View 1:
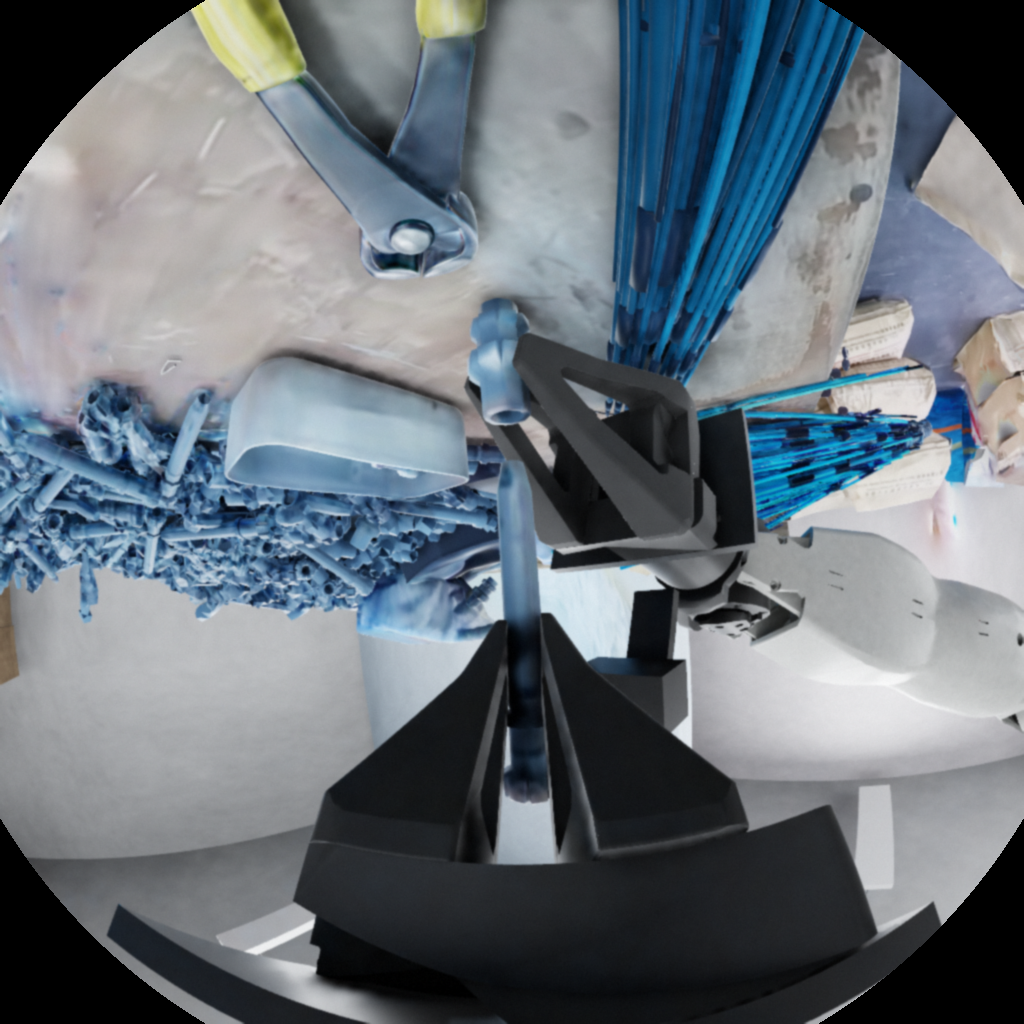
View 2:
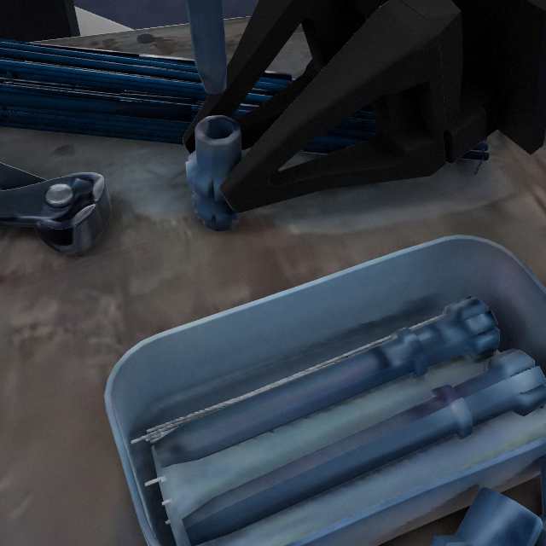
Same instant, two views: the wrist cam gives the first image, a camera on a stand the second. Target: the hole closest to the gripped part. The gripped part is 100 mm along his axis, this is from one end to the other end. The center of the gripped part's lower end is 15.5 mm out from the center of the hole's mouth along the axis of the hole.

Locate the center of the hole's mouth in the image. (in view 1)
(507, 416)

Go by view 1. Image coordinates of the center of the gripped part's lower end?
(511, 463)

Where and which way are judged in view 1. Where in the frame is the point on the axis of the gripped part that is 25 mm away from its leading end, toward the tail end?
(517, 546)

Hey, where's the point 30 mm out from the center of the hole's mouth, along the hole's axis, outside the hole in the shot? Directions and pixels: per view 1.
(516, 511)

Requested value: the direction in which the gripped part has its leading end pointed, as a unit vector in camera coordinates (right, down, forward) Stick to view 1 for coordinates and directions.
[-0.07, -0.97, 0.21]

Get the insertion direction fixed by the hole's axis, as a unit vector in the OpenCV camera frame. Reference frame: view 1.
[-0.09, -0.98, 0.15]

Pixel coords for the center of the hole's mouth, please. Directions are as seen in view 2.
(217, 128)

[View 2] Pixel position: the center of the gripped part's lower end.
(215, 87)

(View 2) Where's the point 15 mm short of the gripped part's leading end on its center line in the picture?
(210, 43)

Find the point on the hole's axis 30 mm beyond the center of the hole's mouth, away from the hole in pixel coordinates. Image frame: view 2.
(215, 44)

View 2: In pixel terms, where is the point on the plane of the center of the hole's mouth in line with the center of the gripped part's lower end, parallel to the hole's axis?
(216, 128)

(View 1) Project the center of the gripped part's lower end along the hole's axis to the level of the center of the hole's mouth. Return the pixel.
(507, 416)

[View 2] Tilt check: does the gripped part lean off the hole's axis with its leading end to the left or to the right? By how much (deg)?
3.9° right

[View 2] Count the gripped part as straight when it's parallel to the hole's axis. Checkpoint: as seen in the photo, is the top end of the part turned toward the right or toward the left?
left

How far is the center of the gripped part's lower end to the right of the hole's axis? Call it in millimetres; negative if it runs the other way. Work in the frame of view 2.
-0.5

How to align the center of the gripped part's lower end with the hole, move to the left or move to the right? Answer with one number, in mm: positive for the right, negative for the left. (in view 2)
0.5

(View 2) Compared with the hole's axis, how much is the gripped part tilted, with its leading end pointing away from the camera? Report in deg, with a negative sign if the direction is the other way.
0.3

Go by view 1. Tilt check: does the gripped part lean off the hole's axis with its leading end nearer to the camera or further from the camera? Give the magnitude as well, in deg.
3.7° further

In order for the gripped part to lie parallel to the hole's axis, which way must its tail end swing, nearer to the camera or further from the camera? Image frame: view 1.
Further

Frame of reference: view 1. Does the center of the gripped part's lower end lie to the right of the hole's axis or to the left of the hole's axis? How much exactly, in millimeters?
0.0 mm
